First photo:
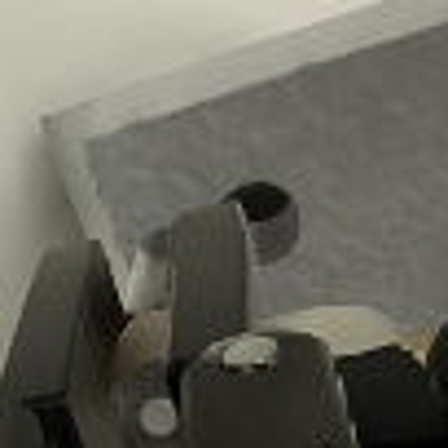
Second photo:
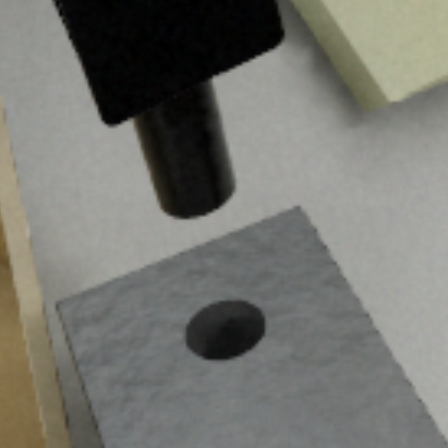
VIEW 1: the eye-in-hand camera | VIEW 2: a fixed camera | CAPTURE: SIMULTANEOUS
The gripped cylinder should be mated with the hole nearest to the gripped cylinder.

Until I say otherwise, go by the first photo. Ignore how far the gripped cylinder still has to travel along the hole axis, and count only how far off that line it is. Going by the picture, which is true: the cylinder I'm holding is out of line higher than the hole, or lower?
lower
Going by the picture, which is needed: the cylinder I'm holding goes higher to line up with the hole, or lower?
higher
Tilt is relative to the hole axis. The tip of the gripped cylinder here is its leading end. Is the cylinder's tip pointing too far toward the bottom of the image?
No
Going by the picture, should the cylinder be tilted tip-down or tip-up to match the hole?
tip-down
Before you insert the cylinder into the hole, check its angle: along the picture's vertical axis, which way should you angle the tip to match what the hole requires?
Down
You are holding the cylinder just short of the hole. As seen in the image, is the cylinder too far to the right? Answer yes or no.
No
